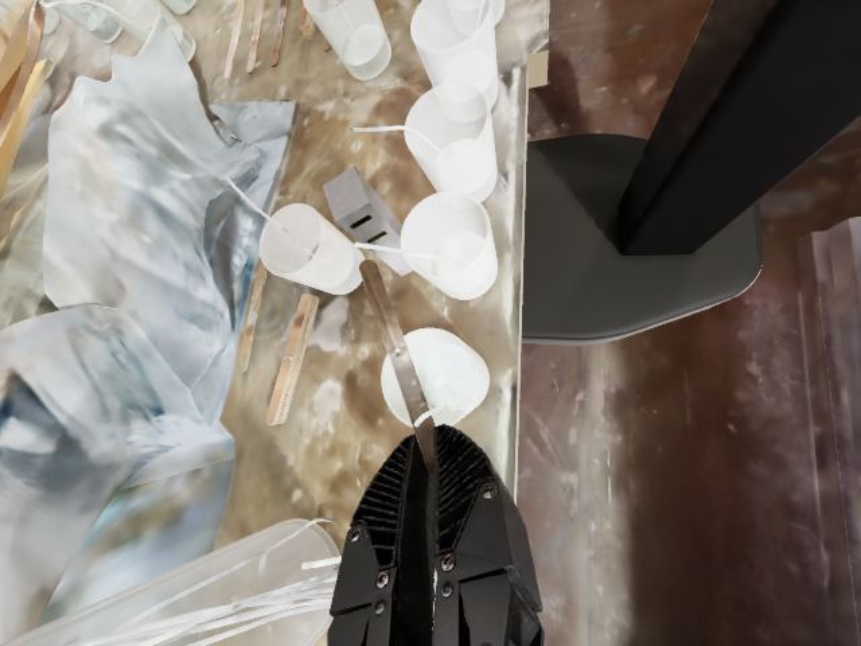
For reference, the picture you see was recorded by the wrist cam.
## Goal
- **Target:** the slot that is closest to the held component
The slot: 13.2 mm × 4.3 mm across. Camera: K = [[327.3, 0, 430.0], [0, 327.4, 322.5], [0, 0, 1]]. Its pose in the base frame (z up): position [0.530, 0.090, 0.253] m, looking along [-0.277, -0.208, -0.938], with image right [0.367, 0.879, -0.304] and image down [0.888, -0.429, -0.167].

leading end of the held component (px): (365, 260)
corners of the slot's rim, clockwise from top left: (349, 225), (368, 215), (371, 218), (353, 228)
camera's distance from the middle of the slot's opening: 21.1 cm
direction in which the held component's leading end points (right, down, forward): [-0.35, -0.89, 0.29]
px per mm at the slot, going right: 1.7
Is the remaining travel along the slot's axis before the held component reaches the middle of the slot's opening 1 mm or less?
no
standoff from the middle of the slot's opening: 23.2 mm
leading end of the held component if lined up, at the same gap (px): (373, 254)
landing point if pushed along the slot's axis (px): (353, 228)
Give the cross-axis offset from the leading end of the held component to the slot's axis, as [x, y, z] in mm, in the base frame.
[0.0, 6.4, 2.1]
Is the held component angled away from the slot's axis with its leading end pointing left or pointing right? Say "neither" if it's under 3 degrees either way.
neither
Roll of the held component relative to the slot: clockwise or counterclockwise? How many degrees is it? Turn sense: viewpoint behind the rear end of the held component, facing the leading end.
Unclear from this view: probably between 31 degrees clockwise and 3 degrees clockwise. A closer look or another angle would help.
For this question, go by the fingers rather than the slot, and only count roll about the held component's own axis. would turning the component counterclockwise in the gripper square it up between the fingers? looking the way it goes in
yes
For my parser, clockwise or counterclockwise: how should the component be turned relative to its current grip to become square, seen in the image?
counterclockwise
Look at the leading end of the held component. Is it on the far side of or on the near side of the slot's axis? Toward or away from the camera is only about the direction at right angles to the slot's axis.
far side
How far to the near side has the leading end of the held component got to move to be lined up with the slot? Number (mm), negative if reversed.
4.0
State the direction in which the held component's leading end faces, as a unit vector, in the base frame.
[-1.00, 0.01, -0.02]
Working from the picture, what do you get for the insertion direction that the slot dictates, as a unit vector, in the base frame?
[-1.00, 0.00, 0.00]
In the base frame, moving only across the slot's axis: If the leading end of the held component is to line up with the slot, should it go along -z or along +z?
+z
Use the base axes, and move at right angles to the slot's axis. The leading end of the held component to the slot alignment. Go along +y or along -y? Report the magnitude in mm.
+y, 6.4 mm
